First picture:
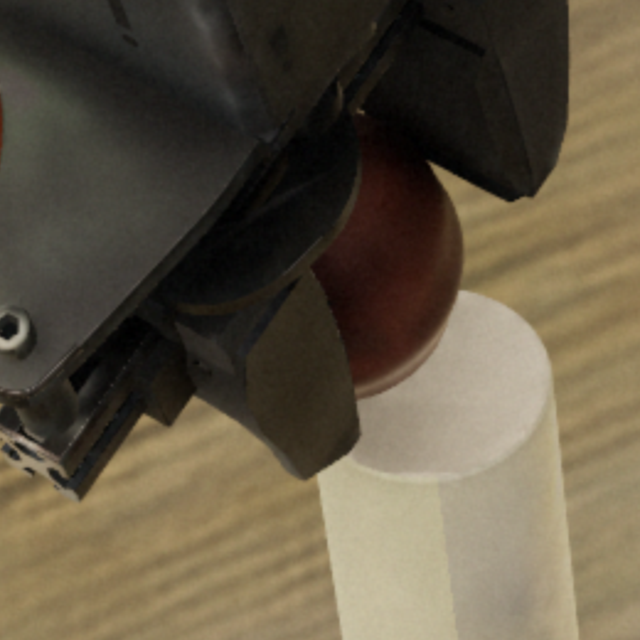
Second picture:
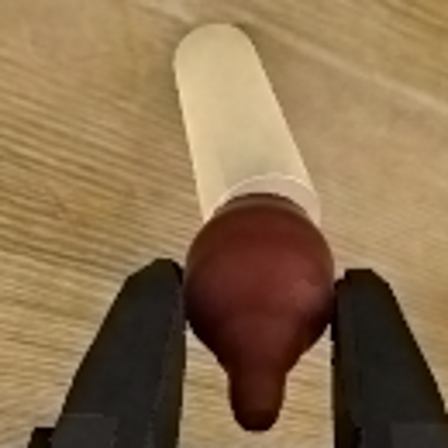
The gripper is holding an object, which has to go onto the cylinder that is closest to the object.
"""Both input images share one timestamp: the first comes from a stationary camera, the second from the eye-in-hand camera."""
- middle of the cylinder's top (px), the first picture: (428, 379)
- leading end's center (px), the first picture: (346, 307)
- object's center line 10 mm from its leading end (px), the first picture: (327, 266)
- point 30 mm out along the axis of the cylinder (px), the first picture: (407, 215)
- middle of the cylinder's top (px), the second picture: (265, 225)
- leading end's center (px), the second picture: (260, 237)
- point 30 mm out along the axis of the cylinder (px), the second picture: (294, 320)
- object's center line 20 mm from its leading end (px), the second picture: (258, 305)
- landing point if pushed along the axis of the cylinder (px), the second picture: (250, 202)
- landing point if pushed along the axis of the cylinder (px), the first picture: (356, 373)

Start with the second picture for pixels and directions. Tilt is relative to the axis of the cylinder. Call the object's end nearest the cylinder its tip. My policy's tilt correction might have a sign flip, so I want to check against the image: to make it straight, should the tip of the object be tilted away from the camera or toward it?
The tip should be tilted toward the camera.

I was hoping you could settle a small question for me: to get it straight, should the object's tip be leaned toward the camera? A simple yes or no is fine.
Yes

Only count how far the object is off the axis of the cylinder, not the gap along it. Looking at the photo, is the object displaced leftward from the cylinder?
Yes

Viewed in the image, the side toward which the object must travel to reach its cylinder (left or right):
Right

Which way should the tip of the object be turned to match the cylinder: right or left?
Left

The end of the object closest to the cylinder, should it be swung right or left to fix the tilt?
It should be swung left.

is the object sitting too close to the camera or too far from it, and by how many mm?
too close to the camera, 8.5 mm

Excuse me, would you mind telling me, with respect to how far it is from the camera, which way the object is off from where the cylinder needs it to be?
Too near the camera
